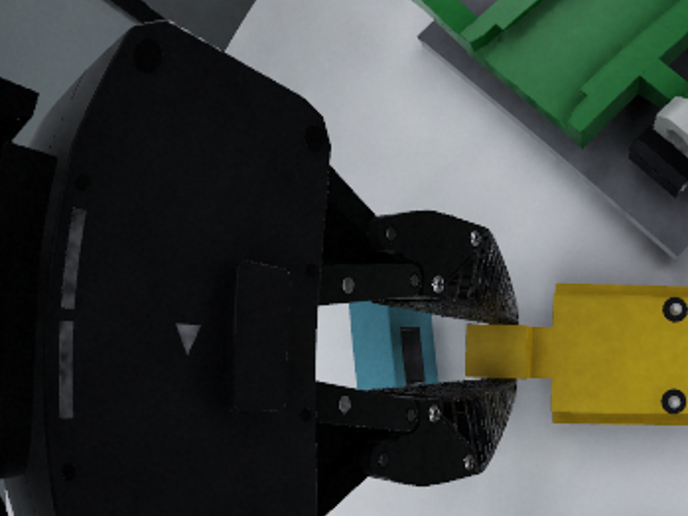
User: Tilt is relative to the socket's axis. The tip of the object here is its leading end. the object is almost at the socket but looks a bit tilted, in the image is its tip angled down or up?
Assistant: its tip is angled up.
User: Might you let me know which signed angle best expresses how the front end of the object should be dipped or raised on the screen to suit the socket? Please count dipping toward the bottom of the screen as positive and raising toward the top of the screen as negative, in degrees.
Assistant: +7°
